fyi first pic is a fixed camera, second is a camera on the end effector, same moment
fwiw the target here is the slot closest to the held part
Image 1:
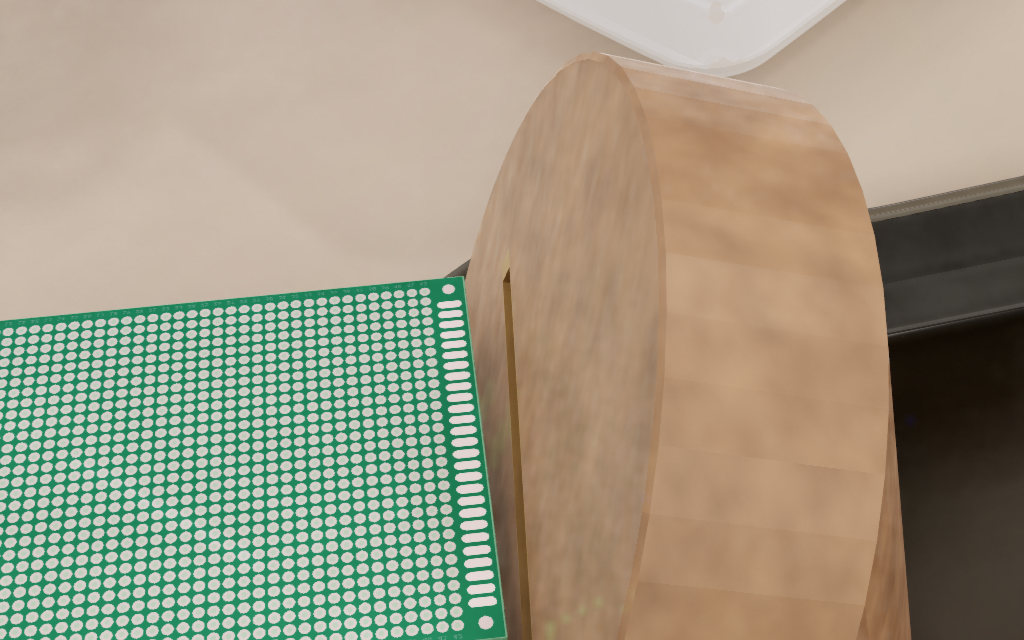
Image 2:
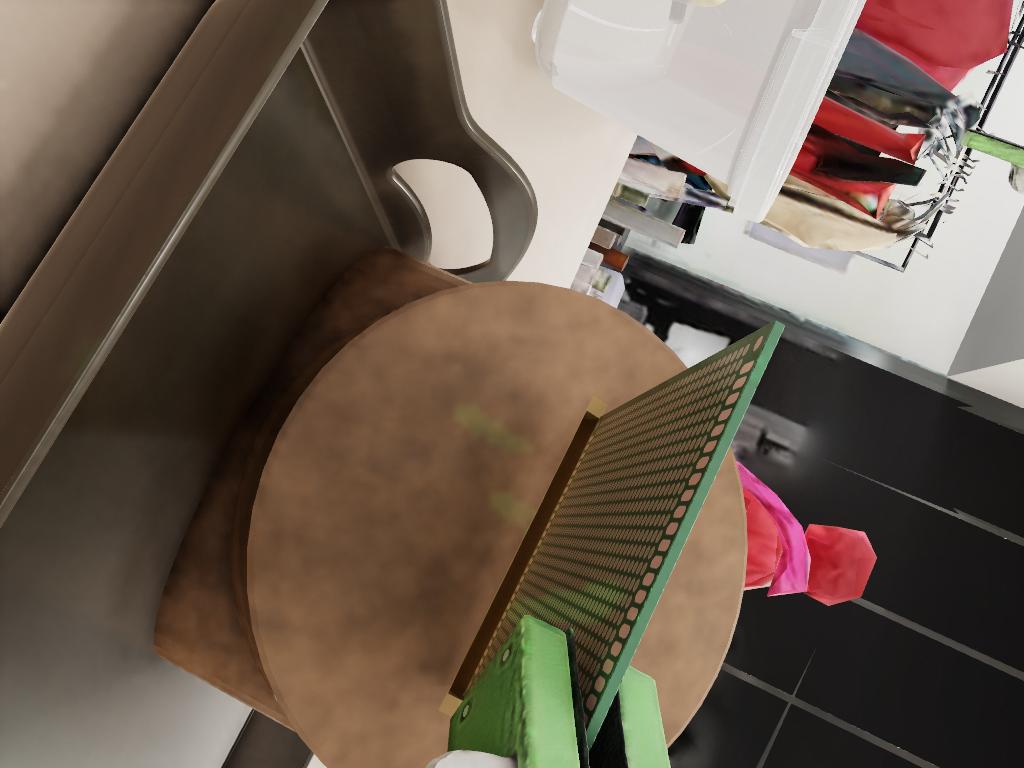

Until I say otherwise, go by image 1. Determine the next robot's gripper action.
Swing the held part's rear end 13° toward the top of the picture and 12° toward the viewer, pivoting on its leading end. Then push it straight in.
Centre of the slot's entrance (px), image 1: (516, 445)
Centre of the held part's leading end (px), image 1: (484, 442)
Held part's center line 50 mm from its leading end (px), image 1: (209, 470)
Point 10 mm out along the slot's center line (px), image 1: (463, 438)
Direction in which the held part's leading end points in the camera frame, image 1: [0.99, -0.10, 0.06]
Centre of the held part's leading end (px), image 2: (536, 552)
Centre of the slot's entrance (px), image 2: (527, 550)
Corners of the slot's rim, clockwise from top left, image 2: (586, 410), (600, 419), (463, 700), (447, 693)
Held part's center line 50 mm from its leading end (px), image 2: (569, 561)
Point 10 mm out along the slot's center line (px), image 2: (543, 554)
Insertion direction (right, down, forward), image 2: [-0.40, 0.06, 0.92]
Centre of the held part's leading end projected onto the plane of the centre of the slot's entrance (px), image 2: (526, 550)
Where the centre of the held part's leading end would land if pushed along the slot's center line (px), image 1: (515, 446)
